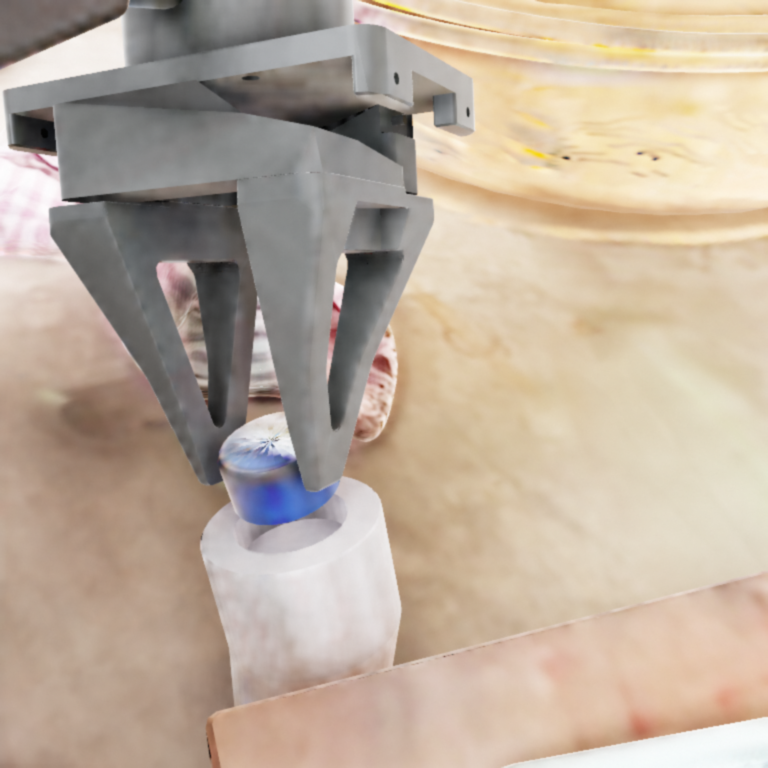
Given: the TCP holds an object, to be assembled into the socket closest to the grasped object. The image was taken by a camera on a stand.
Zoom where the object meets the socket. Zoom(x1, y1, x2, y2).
zoom(190, 410, 370, 590)
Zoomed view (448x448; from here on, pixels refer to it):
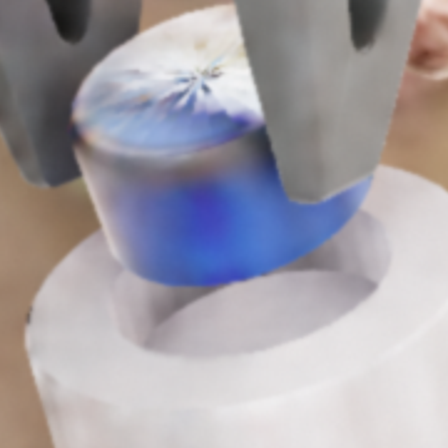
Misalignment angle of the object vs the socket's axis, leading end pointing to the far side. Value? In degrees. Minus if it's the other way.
+6
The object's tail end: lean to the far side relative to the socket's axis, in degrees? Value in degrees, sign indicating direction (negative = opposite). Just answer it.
-6
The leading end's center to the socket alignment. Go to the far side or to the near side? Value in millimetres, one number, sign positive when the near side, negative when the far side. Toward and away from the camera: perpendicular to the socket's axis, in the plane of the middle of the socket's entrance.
+6
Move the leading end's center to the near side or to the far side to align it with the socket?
Near side
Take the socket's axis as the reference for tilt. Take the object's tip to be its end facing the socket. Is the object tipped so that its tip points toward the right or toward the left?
Its tip points toward the right.
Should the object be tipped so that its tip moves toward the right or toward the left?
Its tip should move toward the left.
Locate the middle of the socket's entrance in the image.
(251, 273)
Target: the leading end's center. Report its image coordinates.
(240, 196)
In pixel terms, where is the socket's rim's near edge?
(268, 349)
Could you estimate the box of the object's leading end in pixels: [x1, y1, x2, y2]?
[108, 114, 372, 286]
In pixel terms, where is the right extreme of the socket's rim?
(391, 237)
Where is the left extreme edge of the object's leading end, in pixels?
(108, 239)
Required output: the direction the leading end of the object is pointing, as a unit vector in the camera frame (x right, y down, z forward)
[0.22, 0.84, 0.49]
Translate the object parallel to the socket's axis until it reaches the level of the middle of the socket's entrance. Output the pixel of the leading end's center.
(252, 245)
